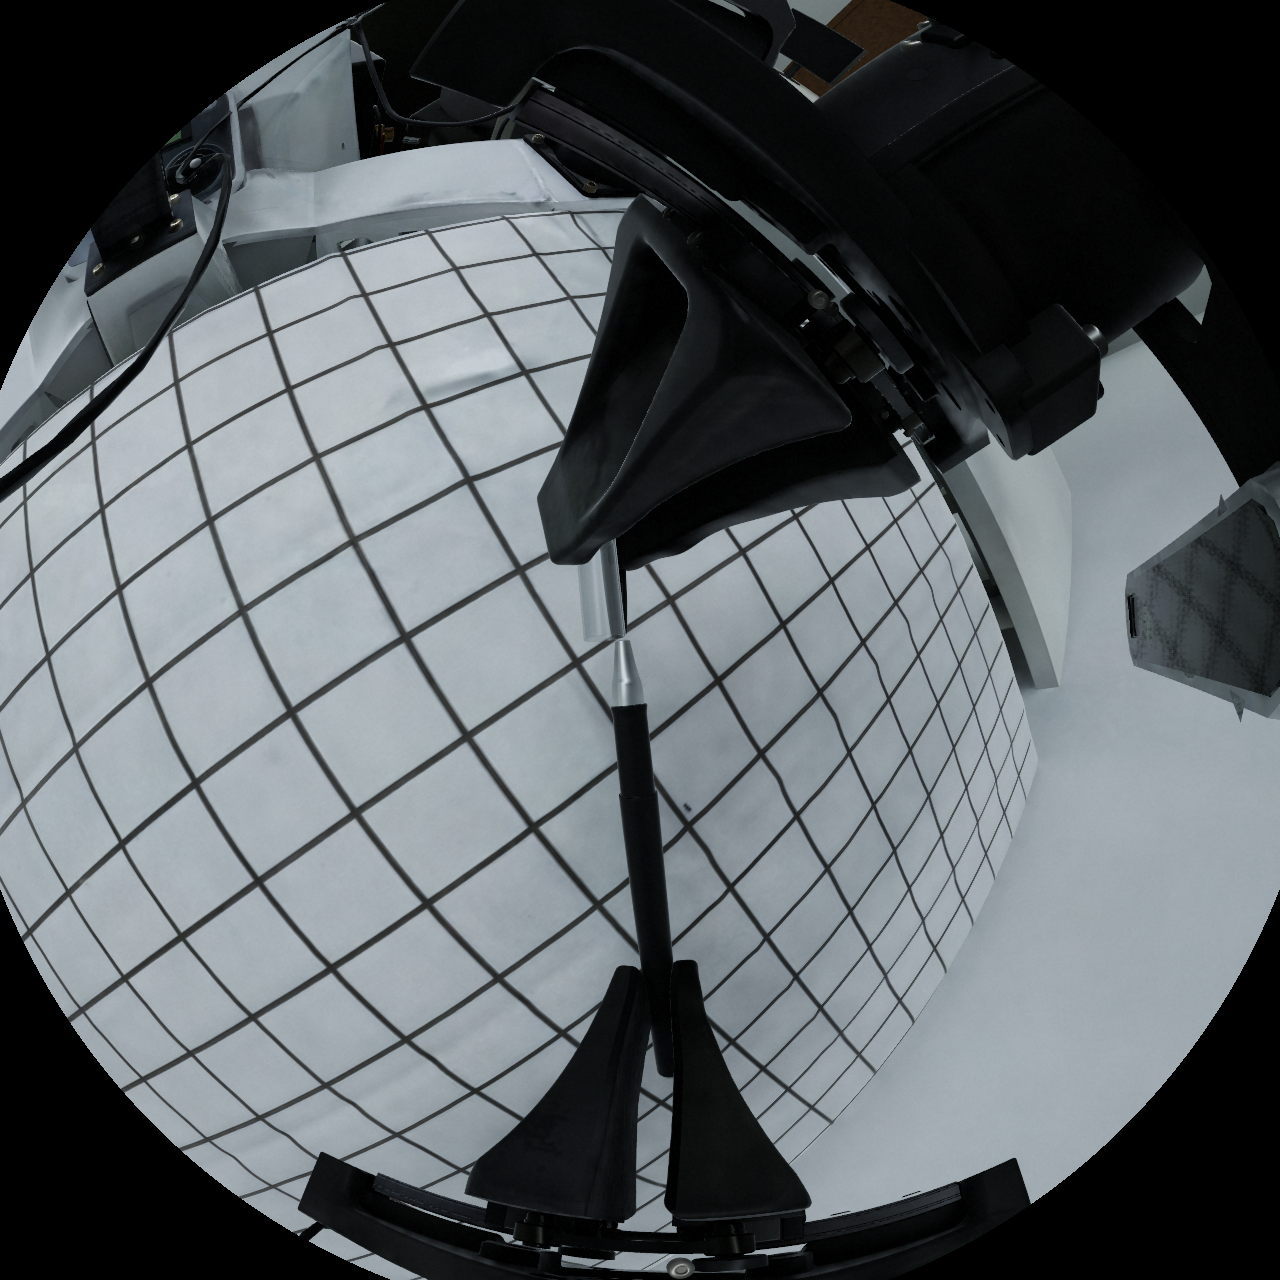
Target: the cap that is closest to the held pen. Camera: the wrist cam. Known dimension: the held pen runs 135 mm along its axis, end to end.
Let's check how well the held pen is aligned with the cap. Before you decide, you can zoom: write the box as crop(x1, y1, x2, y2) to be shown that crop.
crop(560, 610, 700, 750)
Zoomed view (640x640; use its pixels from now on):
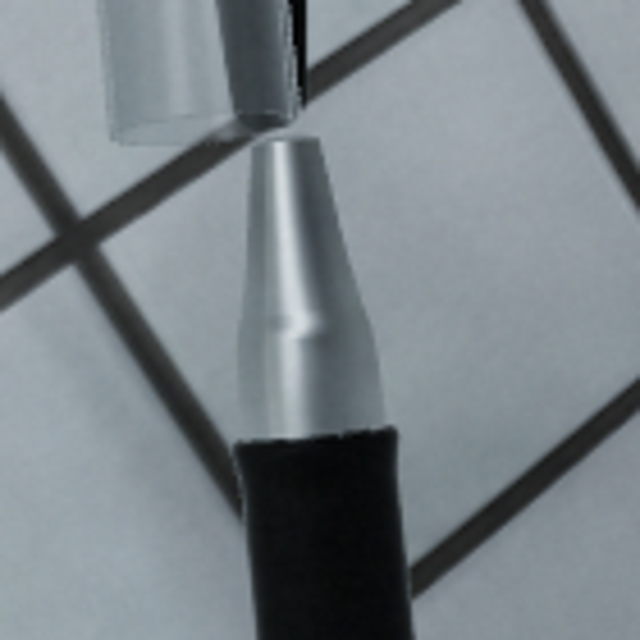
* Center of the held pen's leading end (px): (284, 137)
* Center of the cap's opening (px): (204, 130)
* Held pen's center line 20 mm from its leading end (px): (323, 524)
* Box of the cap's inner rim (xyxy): [115, 113, 293, 145]
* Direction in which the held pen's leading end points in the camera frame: [-0.10, -0.99, 0.06]
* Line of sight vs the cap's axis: 82°
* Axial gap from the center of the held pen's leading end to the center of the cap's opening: 0 mm
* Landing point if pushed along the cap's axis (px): (283, 128)
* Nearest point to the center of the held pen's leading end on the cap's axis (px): (205, 139)
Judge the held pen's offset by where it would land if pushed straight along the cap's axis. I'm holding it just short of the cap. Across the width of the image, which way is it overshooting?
To the right.
